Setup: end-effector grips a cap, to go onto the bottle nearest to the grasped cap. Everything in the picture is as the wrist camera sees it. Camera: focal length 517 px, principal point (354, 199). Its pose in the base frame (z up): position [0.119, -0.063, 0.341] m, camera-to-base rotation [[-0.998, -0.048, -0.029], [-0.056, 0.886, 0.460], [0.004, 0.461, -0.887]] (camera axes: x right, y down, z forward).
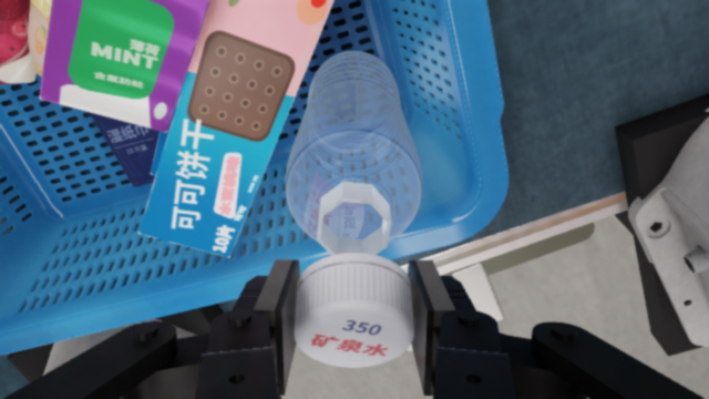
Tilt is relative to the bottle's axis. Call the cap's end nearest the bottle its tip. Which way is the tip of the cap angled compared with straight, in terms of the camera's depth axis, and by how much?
Toward the camera, 17°
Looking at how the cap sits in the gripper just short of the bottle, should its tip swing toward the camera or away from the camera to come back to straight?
Its tip should swing 17° away from the camera.
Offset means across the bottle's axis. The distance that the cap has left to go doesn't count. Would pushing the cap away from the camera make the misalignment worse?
No
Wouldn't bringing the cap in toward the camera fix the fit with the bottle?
No
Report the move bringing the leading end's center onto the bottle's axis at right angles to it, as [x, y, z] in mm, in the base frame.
[-0.2, 2.2, 0.0]
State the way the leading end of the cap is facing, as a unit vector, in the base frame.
[0.02, -0.29, -0.96]
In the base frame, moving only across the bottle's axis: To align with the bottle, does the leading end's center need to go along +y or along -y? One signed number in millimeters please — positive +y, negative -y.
2.2
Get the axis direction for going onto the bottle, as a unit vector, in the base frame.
[0.00, 0.00, -1.00]
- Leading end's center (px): (353, 288)
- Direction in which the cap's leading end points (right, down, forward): [-0.01, -0.70, 0.72]
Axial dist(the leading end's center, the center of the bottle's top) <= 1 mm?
No
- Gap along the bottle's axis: 36.0 mm
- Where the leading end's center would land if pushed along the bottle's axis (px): (353, 225)
